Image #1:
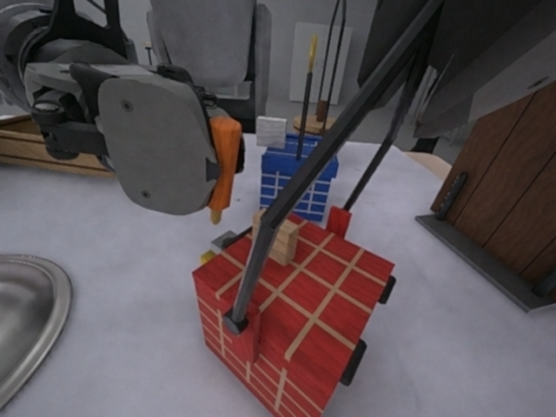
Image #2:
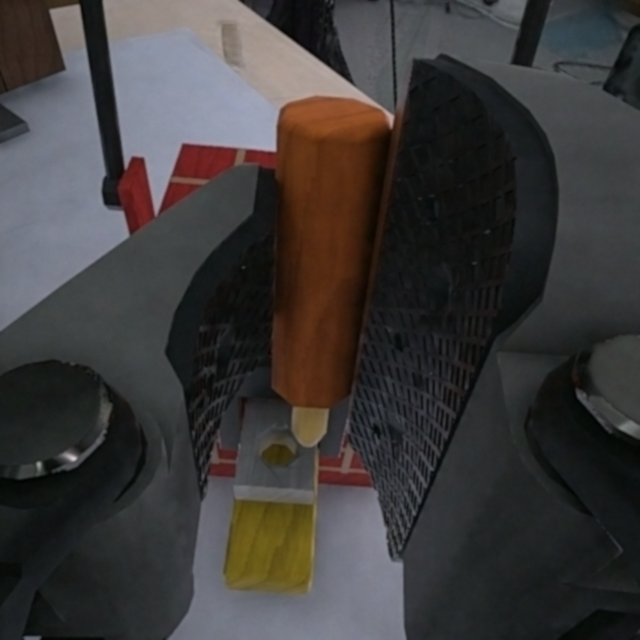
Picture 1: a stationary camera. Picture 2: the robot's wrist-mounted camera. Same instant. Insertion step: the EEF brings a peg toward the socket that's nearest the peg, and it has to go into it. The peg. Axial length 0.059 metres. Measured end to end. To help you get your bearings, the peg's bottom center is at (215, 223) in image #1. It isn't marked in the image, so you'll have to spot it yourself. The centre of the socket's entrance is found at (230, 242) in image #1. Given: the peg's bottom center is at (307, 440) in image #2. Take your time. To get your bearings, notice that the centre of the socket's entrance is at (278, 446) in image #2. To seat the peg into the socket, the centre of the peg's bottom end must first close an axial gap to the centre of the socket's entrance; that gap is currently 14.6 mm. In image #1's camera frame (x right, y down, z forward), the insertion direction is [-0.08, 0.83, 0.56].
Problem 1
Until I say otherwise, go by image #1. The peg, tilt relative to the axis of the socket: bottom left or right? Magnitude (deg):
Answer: 7.6 degrees left
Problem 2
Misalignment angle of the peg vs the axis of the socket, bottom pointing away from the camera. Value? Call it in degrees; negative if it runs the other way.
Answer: 8.3
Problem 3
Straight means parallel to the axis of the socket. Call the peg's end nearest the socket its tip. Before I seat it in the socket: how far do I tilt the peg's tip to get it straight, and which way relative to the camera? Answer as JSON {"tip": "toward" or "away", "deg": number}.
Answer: {"tip": "toward", "deg": 8.3}
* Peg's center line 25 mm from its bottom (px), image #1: (218, 188)
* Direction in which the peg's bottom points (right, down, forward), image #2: [-0.07, 0.77, 0.63]
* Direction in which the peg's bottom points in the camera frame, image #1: [-0.24, 0.74, 0.63]
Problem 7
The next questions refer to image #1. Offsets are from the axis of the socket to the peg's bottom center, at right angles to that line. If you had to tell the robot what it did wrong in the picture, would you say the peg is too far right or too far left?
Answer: I'd say it's too far left.
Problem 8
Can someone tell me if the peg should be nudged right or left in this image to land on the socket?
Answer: It should be nudged right.
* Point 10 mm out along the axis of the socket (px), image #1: (229, 229)
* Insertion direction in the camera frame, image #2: [-0.07, 0.63, 0.77]
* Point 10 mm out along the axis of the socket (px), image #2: (278, 423)
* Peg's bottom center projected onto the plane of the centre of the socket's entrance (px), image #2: (303, 474)
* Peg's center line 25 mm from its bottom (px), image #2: (316, 336)
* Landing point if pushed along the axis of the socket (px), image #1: (216, 242)
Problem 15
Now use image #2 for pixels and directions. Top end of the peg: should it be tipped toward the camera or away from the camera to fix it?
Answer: toward
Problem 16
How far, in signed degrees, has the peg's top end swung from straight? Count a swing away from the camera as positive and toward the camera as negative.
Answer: +11.2°
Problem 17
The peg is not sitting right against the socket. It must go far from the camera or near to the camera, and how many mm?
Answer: Far from the camera, by 6 mm.
